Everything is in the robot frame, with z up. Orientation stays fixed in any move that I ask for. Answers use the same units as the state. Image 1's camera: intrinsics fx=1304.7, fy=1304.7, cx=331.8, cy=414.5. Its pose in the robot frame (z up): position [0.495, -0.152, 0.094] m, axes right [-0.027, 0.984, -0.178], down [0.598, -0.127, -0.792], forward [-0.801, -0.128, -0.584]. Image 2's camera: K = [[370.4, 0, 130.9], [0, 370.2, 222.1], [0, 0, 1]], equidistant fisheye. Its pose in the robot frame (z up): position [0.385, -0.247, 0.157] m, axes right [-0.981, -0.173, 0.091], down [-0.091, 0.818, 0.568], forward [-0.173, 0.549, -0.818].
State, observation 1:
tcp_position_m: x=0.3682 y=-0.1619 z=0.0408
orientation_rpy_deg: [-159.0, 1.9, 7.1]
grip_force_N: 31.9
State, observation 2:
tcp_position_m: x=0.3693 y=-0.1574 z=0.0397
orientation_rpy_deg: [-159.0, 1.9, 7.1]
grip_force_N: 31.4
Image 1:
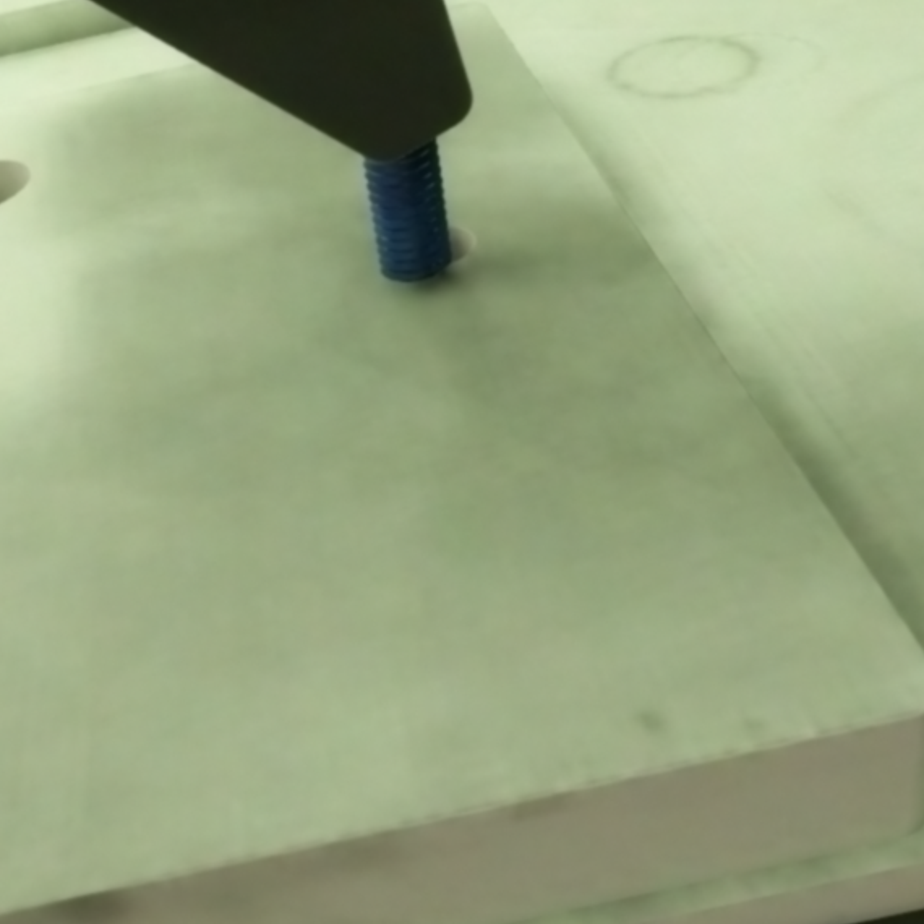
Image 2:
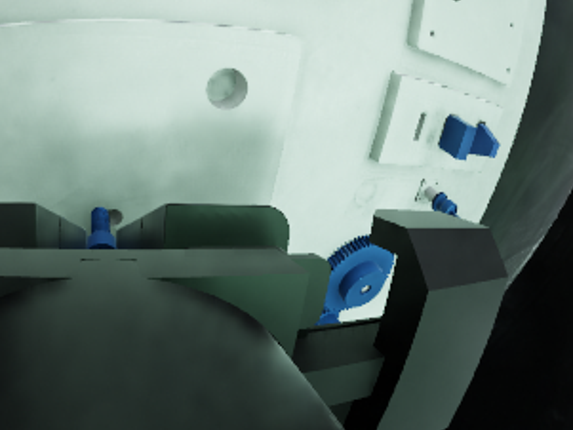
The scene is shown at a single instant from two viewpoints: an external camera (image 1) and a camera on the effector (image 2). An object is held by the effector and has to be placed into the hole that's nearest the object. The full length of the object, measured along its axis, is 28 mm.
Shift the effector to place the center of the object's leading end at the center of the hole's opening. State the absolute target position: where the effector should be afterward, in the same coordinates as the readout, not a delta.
x=0.3632 y=-0.1553 z=0.0382

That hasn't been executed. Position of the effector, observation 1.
x=0.3682 y=-0.1619 z=0.0408

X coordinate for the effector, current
0.3693 m
